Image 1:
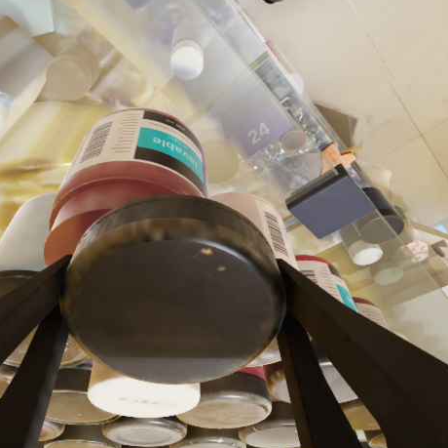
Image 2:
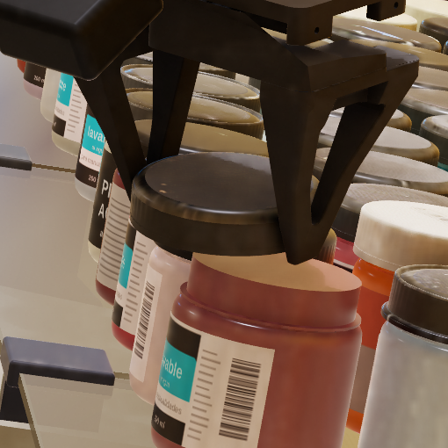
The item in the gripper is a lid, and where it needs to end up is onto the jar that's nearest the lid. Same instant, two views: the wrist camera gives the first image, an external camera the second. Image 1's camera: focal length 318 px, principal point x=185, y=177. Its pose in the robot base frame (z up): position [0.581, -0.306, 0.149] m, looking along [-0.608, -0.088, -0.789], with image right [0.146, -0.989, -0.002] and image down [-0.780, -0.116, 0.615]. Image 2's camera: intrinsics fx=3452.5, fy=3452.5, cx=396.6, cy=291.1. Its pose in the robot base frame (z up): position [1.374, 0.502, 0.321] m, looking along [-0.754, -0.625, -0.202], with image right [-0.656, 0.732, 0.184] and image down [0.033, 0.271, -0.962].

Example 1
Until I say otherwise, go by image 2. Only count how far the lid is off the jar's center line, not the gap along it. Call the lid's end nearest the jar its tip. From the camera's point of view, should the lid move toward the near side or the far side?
Toward the near side.
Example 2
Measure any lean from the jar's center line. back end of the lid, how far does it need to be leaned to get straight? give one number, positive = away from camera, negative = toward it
+10°
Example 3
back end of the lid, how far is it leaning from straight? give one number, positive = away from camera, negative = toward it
-10°
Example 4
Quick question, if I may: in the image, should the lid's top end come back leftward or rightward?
It should come back 6° rightward.
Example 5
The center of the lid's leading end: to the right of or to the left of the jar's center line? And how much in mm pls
20.6 mm left
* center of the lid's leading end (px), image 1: x=174, y=282
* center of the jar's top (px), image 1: x=125, y=266
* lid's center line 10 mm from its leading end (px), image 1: x=173, y=306
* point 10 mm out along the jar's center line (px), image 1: x=121, y=289
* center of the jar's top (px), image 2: x=277, y=268
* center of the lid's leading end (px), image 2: x=227, y=221
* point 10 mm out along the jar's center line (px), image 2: x=282, y=240
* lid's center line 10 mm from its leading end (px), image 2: x=228, y=194
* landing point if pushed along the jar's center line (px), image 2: x=220, y=255
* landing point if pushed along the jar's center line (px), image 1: x=175, y=253
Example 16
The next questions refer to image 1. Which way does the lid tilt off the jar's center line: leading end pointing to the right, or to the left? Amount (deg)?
1° right
